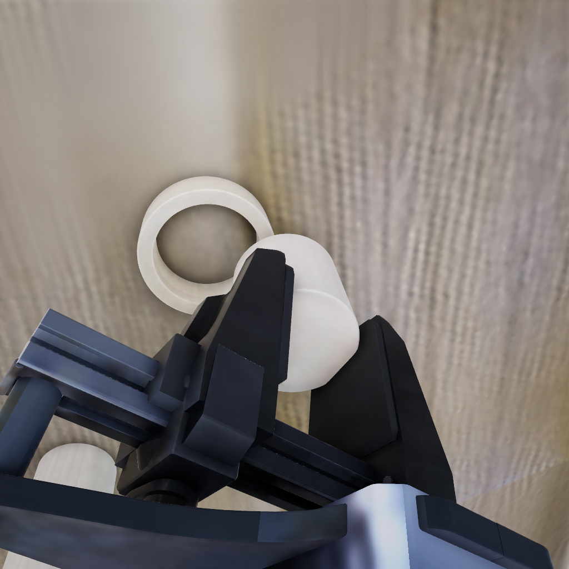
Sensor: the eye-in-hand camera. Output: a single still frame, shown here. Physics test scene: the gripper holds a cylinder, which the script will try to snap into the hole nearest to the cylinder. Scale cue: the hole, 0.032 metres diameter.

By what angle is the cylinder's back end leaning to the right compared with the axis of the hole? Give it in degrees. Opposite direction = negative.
-4

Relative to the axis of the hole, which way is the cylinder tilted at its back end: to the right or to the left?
left

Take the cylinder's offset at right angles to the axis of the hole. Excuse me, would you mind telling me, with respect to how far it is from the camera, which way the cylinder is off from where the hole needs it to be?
Too far from the camera

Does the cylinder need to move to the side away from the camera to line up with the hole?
No

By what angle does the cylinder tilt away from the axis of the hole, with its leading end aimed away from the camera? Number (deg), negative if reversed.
-2
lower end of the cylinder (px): [285, 280]
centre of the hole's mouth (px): [208, 256]
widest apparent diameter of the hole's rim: 110 px
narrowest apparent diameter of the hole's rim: 100 px
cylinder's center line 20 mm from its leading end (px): [292, 319]
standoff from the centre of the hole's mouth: 15.1 mm
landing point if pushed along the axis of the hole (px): [277, 259]
